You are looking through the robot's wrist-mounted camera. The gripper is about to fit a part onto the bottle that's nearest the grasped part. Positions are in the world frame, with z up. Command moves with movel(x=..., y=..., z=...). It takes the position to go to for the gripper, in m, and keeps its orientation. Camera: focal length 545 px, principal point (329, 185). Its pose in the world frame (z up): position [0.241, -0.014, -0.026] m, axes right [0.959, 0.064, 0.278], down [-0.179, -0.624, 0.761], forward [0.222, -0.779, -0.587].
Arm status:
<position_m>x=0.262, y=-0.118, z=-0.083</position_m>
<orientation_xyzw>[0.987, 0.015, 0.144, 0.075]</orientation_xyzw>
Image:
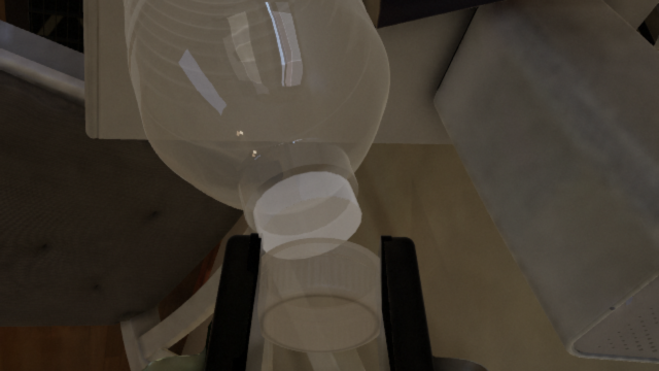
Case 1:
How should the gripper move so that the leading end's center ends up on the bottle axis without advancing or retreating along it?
movel(x=0.261, y=-0.109, z=-0.083)

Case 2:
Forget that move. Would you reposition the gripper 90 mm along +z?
movel(x=0.262, y=-0.118, z=0.007)
